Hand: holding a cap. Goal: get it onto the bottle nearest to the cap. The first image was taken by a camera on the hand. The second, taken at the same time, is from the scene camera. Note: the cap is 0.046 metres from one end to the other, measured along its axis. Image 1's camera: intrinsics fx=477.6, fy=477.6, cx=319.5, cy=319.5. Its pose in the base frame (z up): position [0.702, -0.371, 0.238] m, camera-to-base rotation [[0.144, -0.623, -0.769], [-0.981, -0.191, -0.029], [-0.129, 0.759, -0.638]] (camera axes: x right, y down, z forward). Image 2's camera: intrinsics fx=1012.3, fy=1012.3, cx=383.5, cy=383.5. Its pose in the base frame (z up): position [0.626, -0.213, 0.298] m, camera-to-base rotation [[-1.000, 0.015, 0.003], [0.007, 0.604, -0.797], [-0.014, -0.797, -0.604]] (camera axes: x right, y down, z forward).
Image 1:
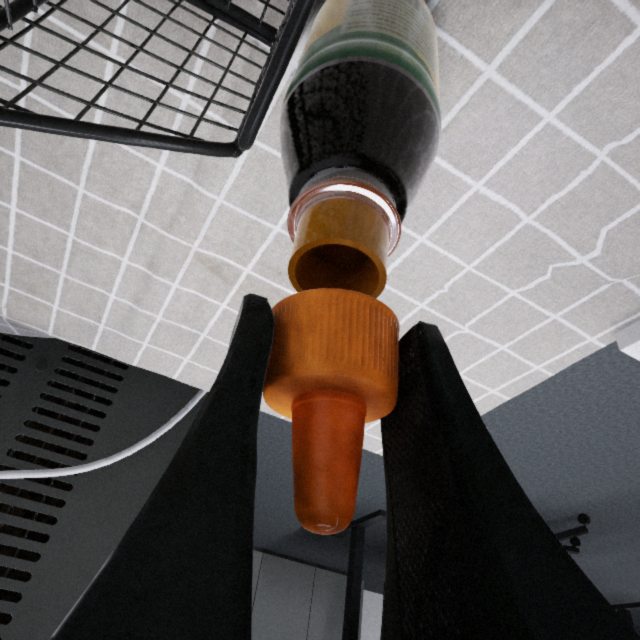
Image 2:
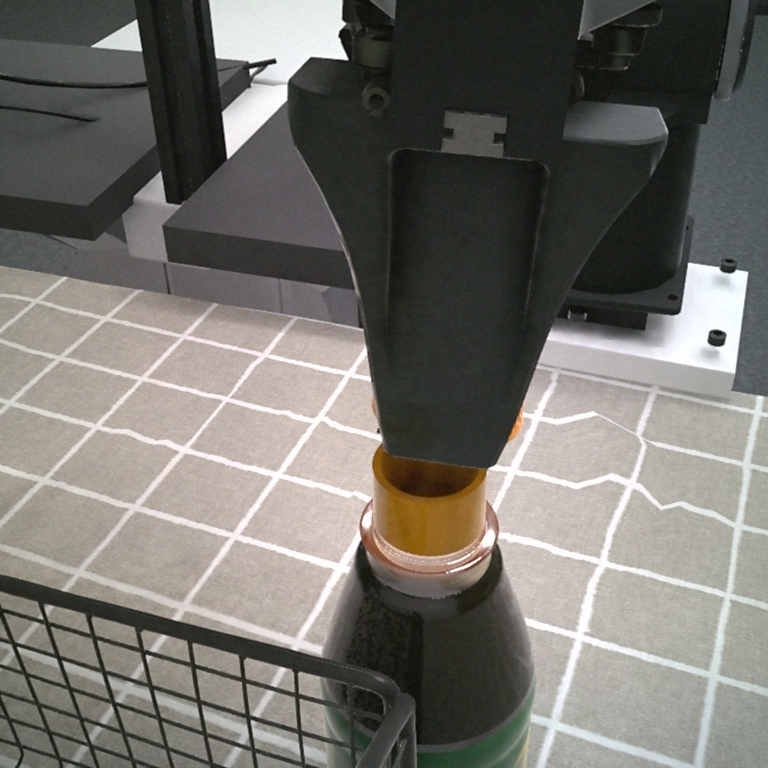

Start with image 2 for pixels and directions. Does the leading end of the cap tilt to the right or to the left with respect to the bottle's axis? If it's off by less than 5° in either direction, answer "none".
left
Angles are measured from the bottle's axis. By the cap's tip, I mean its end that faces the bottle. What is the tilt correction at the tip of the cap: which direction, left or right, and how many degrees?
Right, 6°
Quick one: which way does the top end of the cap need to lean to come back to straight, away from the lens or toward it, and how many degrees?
Toward the lens, 5°
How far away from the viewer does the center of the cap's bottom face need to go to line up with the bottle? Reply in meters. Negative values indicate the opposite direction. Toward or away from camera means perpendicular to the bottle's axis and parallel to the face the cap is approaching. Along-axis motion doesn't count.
-0.0013
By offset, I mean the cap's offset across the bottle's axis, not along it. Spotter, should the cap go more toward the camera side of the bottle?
Yes
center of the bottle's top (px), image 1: (336, 276)
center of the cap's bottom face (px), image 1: (332, 326)
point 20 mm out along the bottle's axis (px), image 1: (327, 338)
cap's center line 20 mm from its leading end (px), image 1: (328, 404)
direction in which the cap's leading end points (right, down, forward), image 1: [0.06, -0.84, 0.54]
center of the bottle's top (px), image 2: (430, 463)
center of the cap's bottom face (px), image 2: (446, 410)
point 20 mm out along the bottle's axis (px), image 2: (431, 390)
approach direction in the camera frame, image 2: [0.01, 0.80, 0.60]
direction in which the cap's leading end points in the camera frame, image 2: [-0.10, 0.84, 0.53]
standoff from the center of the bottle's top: 0.0136 m
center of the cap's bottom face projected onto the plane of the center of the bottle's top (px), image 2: (445, 459)
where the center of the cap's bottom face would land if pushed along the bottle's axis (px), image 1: (338, 286)
